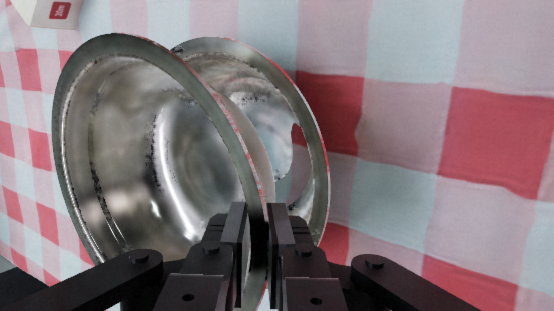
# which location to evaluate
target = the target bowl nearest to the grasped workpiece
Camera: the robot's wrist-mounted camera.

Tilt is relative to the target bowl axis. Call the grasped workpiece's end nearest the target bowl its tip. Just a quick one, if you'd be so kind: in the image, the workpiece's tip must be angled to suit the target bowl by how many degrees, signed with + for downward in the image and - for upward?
+3°
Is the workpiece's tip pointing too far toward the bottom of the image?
No
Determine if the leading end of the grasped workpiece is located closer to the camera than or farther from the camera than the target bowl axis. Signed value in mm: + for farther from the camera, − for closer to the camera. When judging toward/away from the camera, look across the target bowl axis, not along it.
-5.9
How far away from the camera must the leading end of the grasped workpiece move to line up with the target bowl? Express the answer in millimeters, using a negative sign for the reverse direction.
5.9
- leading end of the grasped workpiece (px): [212, 170]
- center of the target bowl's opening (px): [215, 169]
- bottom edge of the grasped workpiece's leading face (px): [238, 236]
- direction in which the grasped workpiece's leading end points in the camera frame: [0.59, -0.28, 0.75]
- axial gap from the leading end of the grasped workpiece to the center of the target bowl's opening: 7.6 mm
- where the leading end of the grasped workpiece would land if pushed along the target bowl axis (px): [222, 166]
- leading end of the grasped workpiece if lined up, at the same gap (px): [204, 173]
